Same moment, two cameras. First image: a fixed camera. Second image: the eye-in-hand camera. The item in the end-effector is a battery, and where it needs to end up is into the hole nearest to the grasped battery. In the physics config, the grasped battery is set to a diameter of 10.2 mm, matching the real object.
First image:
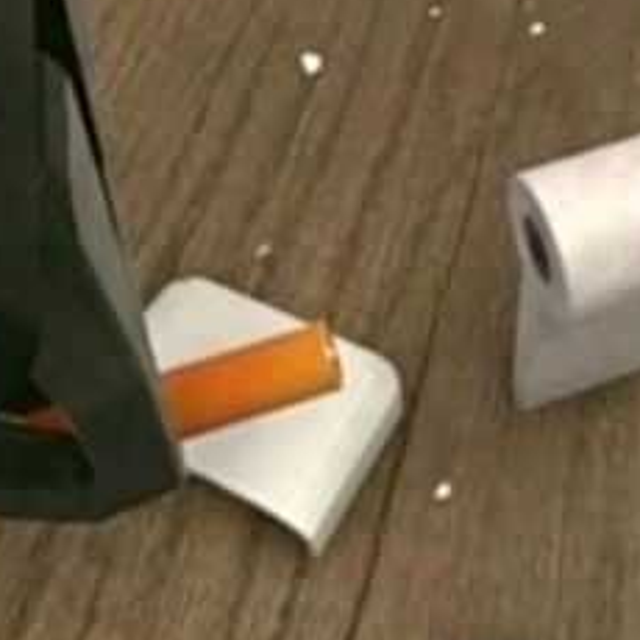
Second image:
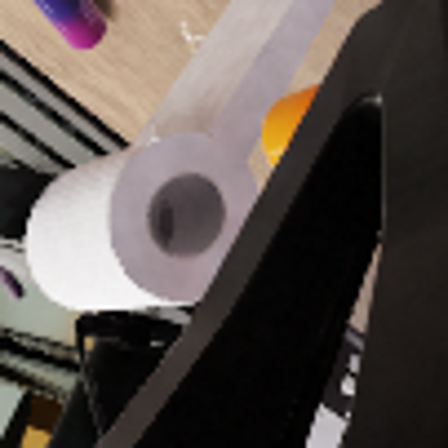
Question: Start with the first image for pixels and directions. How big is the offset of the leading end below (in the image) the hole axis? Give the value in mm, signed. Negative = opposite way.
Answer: 5.1
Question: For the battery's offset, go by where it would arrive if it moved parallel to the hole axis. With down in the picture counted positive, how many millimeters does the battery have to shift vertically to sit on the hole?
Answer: -5.1 mm
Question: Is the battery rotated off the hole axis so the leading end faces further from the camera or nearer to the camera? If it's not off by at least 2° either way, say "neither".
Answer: nearer
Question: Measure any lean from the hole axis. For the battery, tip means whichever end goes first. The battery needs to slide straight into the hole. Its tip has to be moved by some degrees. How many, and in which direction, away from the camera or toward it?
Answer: 6 degrees, away from the camera.
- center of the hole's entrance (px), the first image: (537, 249)
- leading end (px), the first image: (335, 354)
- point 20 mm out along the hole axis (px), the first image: (409, 291)
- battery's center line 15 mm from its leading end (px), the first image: (234, 386)
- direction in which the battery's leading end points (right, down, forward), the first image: [0.95, -0.28, 0.10]
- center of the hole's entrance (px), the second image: (188, 214)
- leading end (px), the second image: (295, 138)
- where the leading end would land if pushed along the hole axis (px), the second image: (188, 169)
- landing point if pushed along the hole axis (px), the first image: (543, 284)
